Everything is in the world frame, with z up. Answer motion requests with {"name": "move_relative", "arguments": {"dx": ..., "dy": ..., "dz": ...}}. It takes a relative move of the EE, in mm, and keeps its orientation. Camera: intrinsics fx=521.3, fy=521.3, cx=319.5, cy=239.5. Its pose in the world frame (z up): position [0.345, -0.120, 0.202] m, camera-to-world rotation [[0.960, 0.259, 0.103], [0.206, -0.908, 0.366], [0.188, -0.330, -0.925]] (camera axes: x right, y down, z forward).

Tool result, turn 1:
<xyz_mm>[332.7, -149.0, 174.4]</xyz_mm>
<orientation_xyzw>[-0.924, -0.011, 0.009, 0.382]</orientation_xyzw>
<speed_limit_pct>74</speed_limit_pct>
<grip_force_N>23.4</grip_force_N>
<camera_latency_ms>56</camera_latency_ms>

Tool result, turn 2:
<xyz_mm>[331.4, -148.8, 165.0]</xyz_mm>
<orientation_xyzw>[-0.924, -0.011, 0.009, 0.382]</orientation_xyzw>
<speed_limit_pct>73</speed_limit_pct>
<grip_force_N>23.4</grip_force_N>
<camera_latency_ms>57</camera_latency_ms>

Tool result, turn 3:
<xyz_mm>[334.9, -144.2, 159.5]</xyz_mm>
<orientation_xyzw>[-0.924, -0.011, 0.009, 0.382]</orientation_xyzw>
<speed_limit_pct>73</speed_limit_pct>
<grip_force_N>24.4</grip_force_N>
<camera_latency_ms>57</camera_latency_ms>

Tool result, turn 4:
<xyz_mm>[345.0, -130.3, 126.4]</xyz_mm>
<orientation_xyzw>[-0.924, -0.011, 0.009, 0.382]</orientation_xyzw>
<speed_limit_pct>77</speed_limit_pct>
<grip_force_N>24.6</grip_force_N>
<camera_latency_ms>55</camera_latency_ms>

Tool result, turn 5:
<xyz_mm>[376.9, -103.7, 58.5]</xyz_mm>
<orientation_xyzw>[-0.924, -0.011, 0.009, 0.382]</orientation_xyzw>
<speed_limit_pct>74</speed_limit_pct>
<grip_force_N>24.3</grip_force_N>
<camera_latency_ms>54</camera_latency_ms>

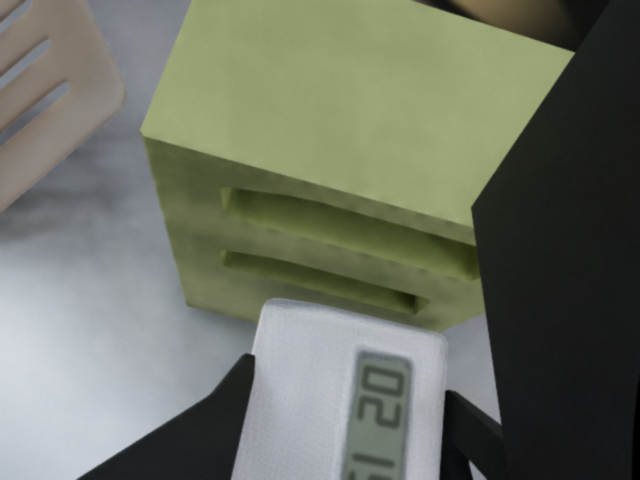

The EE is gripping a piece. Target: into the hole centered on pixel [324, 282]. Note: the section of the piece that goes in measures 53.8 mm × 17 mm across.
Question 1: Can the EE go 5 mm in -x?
{"name": "move_relative", "arguments": {"dx": -5.0, "dy": 0.0, "dz": 0.0}}
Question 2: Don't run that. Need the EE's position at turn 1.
[332.7, -149.0, 174.4]
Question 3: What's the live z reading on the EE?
58.5 mm
